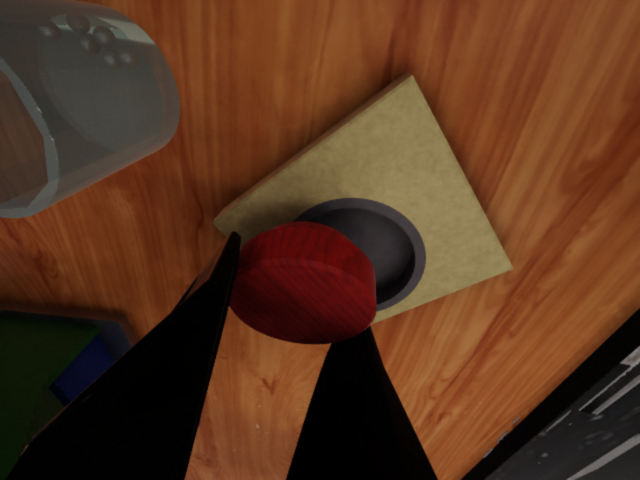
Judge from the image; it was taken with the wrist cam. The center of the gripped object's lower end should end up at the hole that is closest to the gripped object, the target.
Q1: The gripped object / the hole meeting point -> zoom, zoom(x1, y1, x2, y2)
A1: zoom(130, 40, 460, 370)
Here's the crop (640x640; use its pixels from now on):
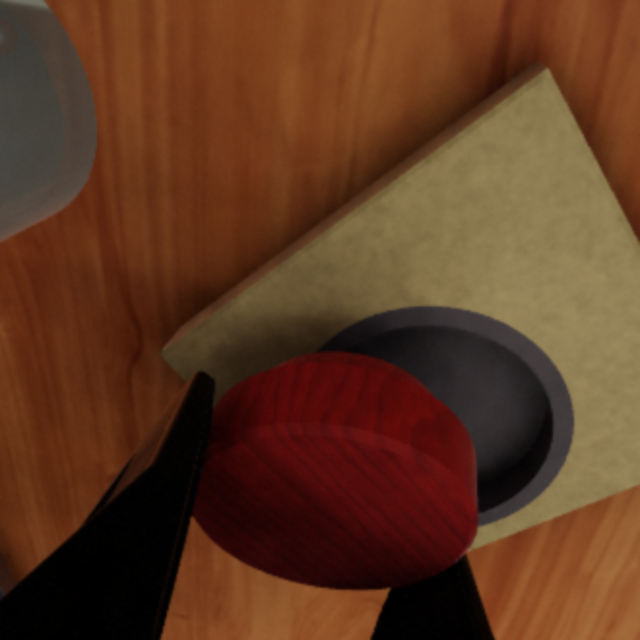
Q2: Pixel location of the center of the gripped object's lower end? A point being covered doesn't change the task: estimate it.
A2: (346, 422)
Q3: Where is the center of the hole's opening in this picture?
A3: (428, 433)
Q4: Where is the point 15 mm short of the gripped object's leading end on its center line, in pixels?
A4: (337, 474)
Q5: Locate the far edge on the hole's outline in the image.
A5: (412, 518)
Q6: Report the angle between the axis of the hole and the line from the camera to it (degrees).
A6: 37
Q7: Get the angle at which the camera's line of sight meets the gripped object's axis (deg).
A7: 49
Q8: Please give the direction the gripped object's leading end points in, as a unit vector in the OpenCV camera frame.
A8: [0.10, -0.71, 0.70]
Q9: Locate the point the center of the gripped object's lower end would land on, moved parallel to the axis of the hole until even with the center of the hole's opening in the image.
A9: (352, 396)
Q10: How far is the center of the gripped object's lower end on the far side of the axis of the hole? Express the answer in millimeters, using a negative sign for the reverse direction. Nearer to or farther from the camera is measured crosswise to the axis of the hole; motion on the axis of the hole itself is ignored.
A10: -8
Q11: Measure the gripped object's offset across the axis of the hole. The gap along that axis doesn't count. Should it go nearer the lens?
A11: No
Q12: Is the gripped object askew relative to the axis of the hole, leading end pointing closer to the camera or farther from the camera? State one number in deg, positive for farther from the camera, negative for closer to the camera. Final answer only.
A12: -12
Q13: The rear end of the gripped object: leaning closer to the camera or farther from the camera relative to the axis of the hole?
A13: Farther
